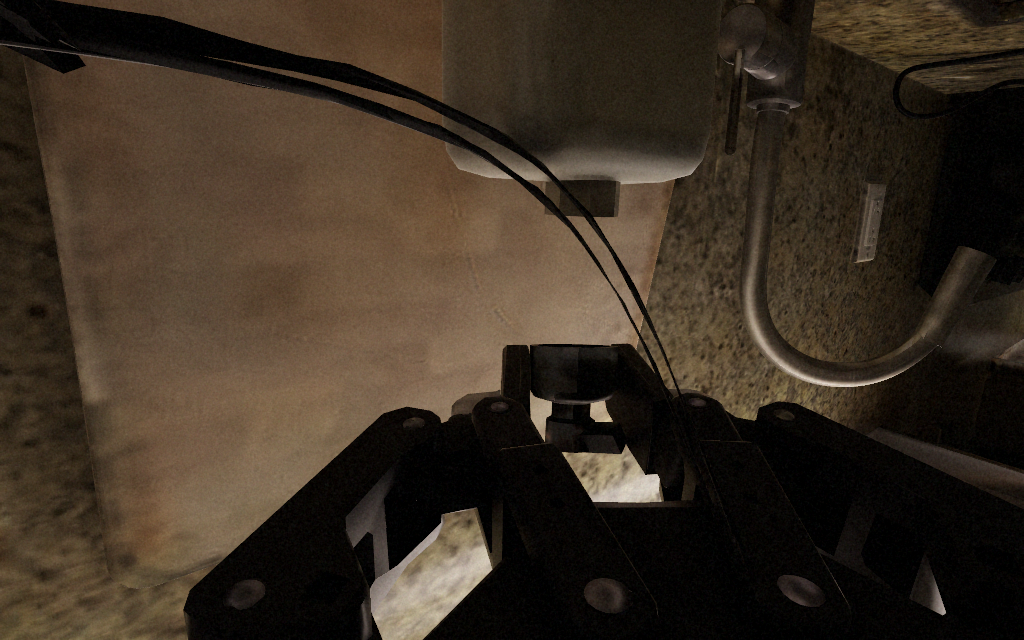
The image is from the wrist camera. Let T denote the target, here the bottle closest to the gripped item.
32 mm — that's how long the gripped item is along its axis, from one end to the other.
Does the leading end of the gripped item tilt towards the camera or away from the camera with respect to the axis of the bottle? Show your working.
Leading end at (573, 343)
30 mm back along its center line: (569, 446)
If it were straight, that would be at (568, 439)
The difference has a component of 8.5 px towards the camera
At about 1.45 px/mm, that's 8.5 / 1.45 = 5.9 mm
Its tail end leans asin(5.9 / 30) = 11° that way, so its leading end points away from the camera
Answer: away

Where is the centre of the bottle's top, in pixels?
(581, 215)

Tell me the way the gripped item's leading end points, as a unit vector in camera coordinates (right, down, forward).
[0.04, -1.00, -0.03]

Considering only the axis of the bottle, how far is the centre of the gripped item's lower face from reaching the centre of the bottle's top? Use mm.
37.0 mm

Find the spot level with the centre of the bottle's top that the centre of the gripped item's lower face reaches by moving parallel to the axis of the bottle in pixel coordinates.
(581, 214)
